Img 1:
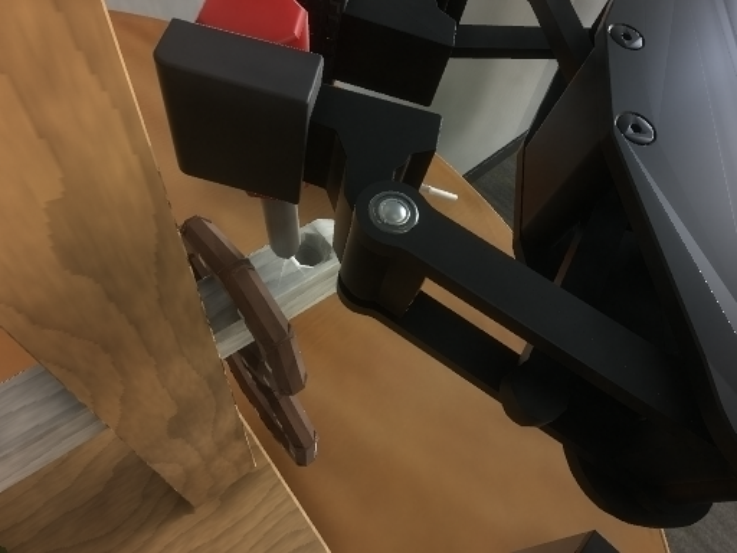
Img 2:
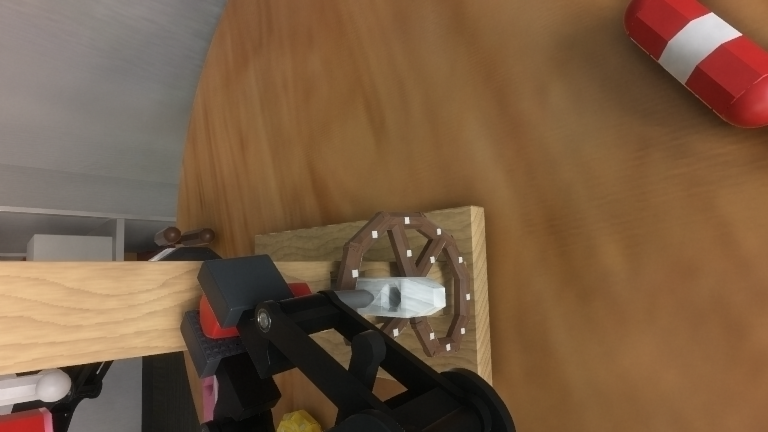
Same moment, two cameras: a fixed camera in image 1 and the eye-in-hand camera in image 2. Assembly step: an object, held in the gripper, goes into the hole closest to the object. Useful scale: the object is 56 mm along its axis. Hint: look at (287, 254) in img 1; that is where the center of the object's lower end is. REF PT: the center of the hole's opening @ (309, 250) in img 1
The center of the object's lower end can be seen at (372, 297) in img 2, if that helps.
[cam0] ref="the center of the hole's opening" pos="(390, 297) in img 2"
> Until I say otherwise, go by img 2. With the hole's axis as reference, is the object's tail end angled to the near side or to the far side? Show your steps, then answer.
If it were straight, the object would be seen about 47° from end-on
It's seen about 51° from end-on
Its tail end leans 51 - 47 = 4° to the far side, so its leading end points to the near side
Answer: Far side
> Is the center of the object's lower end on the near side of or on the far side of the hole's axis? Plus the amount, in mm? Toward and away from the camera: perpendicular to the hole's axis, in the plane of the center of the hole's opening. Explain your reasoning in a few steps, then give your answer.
Img 2: leading end at (372, 297), hole at (390, 297)
Img 1: leading end at (287, 254), hole at (309, 250)
Let g be the gap along the axis, d the offset away from img 2's camera, and s the offset downward in img 2
s ≈ -0.4 mm
In img 2 it looks 6.3 mm out along the axis: 0.7 g + 0.71 d = 6.3
In img 1 it looks -1.1 mm out along the axis: 0.58 g - 0.52 d - 0.62 s = -1.1
Solving: g = 3.0 mm, d = 5.9 mm
Answer: Far side, 5.9 mm
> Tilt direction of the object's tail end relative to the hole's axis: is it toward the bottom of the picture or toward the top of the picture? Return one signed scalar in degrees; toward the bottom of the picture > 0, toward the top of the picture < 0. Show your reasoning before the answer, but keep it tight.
Leading end at (372, 297)
50 mm back along its center line: (229, 310)
If it were straight, that would be at (235, 307)
The difference has a component of 2.3 px toward the bottom of the picture
At about 3.79 px/mm, that's 2.3 / 3.79 = 0.6 mm
Its tail end leans asin(0.6 / 50) = 1° that way, so its leading end points toward the top of the picture
Answer: +1
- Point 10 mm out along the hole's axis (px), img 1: (309, 222)
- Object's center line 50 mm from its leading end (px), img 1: (256, 53)
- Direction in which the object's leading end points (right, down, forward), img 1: [-0.06, 0.49, 0.87]
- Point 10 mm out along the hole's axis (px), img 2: (369, 298)
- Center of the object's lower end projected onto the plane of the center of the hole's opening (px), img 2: (378, 297)
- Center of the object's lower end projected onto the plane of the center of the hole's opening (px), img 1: (287, 262)
